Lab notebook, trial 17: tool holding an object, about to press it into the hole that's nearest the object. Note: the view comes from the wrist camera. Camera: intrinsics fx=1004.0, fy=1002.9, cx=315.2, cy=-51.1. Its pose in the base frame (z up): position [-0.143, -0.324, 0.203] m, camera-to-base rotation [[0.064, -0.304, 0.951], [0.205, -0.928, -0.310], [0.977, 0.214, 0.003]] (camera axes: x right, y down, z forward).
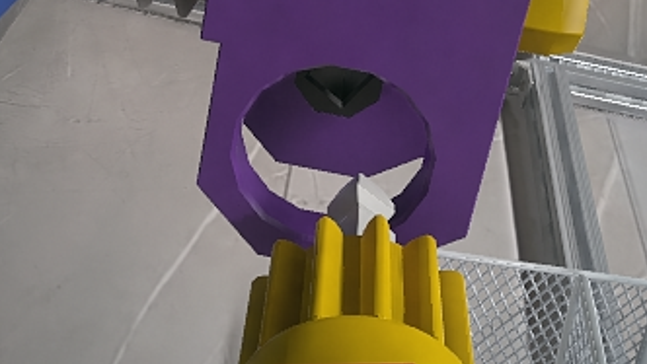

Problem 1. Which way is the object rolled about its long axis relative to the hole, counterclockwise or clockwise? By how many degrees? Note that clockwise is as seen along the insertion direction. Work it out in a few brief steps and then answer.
Across its leading end, its midline runs from [346, 179] to [374, 199]
Matched to the hole, that would run from [347, 178] to [374, 200]
So it's rolled about 1° counterclockwise
Final answer: counterclockwise, 1°
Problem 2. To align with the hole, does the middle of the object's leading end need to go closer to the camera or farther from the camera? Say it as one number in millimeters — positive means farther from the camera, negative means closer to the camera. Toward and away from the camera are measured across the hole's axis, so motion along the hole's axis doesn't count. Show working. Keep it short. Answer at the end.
Leading end at [360, 189], hole at [340, 76]
Gap along the axis ≈ 30.0 mm
Pushed straight in, it lands at [364, 97]
Its miss has a component of 19.7 px farther from the camera
Scale that way ≈ 5.26 px/mm
Offset = 19.7 / 5.26 = 3.7 mm
Final answer: -3.7
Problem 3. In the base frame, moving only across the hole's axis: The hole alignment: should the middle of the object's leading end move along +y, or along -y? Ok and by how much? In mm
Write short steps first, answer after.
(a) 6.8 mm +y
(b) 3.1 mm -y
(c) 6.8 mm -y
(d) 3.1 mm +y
Move right ≈ -4.4 mm, along [0.00, 0.16, 0.99]
Move farther from the camera ≈ -3.8 mm, along [0.00, -0.99, 0.16]
y: -4.4 × 0.16 + -3.8 × -0.99 = 3.1 mm
Final answer: d
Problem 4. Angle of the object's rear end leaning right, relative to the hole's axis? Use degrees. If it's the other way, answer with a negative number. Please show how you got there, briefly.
Leading end at [360, 189]
30 mm back along its center line: [357, 345]
If it were straight, that would be at [355, 326]
The difference has a component of 3.2 px right
At about 8.57 px/mm, that's 3.2 / 8.57 = 0.4 mm
Its rear end leans asin(0.4 / 30) = 1° that way, so its leading end points left
Final answer: 1
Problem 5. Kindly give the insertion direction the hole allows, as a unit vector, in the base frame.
[1.00, 0.00, 0.00]
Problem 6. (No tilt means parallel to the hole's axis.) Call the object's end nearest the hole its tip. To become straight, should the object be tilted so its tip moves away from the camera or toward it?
It should be tilted so its tip moves away from the camera.
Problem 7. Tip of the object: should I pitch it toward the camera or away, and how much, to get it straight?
Away, 5°
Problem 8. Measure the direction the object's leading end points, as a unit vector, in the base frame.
[1.00, 0.09, -0.03]
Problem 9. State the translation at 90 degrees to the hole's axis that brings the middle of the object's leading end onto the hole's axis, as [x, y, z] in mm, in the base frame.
[0.0, 3.0, -5.0]
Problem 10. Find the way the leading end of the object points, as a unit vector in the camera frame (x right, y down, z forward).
[0.05, -0.39, 0.92]
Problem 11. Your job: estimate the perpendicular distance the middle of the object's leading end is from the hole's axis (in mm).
5.8 mm
